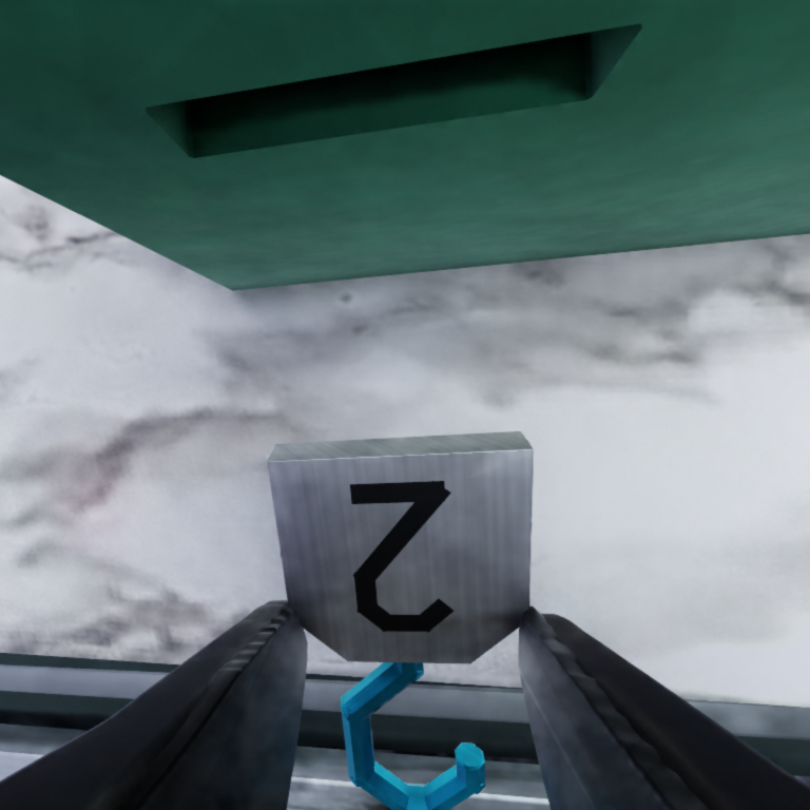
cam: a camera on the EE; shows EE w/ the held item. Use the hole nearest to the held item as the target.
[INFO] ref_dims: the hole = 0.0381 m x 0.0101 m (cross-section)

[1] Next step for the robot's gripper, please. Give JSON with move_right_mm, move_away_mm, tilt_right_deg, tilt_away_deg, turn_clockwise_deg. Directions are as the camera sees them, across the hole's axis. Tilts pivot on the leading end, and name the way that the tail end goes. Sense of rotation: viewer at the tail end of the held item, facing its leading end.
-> {"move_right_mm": 0.1, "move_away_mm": -22.2, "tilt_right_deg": 0, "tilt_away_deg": -15, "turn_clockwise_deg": -1}
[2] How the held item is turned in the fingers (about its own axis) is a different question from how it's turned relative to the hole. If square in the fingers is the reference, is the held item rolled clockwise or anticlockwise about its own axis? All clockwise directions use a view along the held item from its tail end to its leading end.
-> clockwise
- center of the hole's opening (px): (375, 103)
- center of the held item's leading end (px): (394, 445)
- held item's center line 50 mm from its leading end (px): (412, 727)
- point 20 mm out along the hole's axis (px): (388, 335)
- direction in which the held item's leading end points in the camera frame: [-0.11, -0.95, -0.30]
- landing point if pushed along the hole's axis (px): (379, 193)
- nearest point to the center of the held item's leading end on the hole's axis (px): (396, 480)
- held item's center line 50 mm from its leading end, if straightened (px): (414, 800)
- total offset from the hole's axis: 22 mm
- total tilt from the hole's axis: 15 degrees
